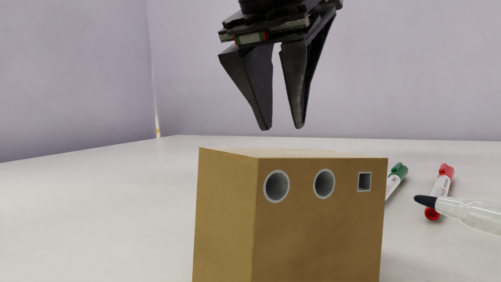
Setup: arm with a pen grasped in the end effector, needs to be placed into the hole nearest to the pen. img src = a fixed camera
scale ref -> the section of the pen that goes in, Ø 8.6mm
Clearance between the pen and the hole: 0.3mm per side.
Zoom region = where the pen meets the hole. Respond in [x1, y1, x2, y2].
[271, 52, 501, 282]
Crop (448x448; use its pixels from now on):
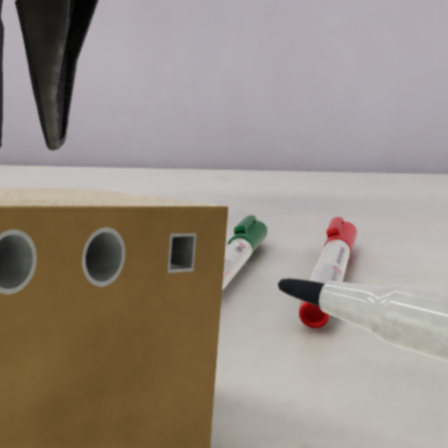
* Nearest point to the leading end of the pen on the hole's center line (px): (272, 295)
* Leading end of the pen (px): (279, 283)
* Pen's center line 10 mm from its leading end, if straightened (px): (344, 297)
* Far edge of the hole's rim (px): (121, 260)
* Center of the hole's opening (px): (104, 256)
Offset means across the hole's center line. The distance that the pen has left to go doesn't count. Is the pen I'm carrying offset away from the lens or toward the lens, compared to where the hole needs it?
It's offset away from the lens.
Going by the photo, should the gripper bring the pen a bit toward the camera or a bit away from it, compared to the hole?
A bit toward the camera, 1.1 mm.
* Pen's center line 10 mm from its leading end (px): (347, 301)
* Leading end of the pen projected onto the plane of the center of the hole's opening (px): (110, 247)
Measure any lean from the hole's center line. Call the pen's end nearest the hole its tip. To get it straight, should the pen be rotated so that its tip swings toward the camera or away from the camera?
Away from the camera
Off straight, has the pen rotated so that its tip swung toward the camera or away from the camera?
Toward the camera
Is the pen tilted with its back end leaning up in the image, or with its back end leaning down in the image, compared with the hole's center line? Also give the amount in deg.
2.6 deg down
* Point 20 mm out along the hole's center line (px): (191, 276)
